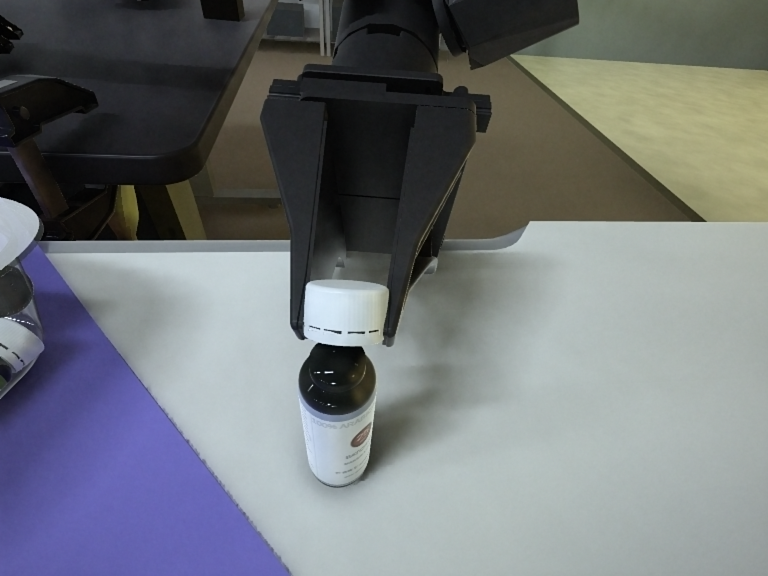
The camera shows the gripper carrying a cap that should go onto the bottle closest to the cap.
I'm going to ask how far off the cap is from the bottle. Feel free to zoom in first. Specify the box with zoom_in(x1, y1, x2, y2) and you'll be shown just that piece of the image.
zoom_in(280, 250, 470, 440)
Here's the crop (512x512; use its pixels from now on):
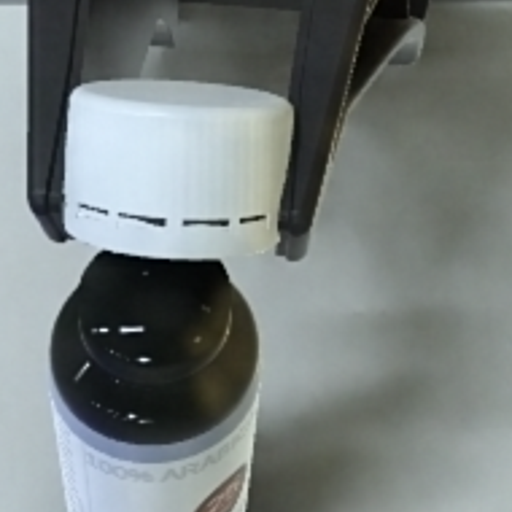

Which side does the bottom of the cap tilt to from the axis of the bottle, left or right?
left

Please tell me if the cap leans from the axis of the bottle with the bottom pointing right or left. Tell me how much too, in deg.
left, 3.7°

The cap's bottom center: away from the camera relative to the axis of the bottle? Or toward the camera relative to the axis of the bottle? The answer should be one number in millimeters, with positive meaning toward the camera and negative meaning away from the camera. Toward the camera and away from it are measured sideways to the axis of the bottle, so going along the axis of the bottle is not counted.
0

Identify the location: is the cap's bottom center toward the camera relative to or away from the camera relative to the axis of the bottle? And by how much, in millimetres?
0 mm

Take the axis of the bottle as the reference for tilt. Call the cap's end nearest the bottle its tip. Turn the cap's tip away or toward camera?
away

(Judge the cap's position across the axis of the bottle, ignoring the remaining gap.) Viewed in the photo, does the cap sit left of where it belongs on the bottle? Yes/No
No

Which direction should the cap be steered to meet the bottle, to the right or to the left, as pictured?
It should be steered to the left.

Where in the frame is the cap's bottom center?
(174, 230)

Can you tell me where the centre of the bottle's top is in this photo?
(155, 291)

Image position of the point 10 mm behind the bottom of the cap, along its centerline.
(180, 128)

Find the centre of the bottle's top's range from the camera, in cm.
11.2 cm

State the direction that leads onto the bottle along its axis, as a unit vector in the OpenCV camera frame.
[-0.07, 0.71, 0.70]

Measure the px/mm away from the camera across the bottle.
7.9

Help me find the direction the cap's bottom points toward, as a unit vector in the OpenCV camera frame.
[-0.07, 0.99, 0.12]

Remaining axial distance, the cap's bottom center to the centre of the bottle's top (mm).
11 mm

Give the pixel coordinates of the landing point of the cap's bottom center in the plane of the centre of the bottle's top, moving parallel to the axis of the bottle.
(174, 295)

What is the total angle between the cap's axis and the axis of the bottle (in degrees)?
37.1°
